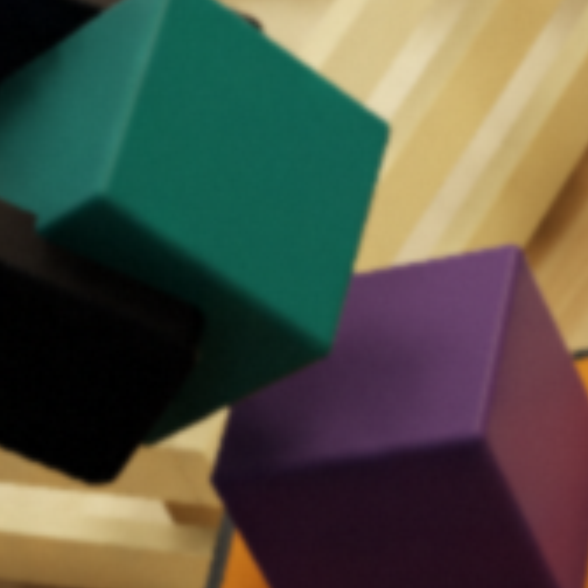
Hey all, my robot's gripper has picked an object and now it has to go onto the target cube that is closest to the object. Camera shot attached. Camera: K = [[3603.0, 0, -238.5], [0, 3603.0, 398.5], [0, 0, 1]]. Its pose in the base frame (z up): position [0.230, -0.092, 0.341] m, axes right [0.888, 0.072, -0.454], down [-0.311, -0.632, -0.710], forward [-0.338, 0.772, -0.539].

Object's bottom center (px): (270, 290)
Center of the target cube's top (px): (363, 358)
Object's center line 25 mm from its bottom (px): (45, 136)
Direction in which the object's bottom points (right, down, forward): [0.80, 0.51, 0.32]
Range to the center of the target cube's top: 31.8 cm
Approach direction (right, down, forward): [0.45, 0.71, 0.54]
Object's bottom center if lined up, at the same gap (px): (318, 270)
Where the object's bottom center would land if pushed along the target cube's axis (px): (316, 378)
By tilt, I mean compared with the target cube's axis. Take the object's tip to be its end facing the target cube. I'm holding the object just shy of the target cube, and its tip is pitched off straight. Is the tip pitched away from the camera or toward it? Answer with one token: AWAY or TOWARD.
TOWARD
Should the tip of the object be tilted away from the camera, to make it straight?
Yes
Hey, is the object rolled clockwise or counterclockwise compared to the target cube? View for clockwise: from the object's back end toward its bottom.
Clockwise
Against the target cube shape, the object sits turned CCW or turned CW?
CW
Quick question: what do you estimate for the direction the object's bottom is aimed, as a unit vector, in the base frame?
[0.44, -0.01, -0.90]
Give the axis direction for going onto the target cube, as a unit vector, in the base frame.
[0.00, 0.00, -1.00]
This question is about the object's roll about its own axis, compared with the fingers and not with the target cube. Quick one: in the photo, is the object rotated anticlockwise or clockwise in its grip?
It's rotated clockwise in its grip.
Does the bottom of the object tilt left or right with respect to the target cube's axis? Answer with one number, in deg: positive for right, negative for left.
25
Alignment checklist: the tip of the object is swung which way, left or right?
right
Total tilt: 26°
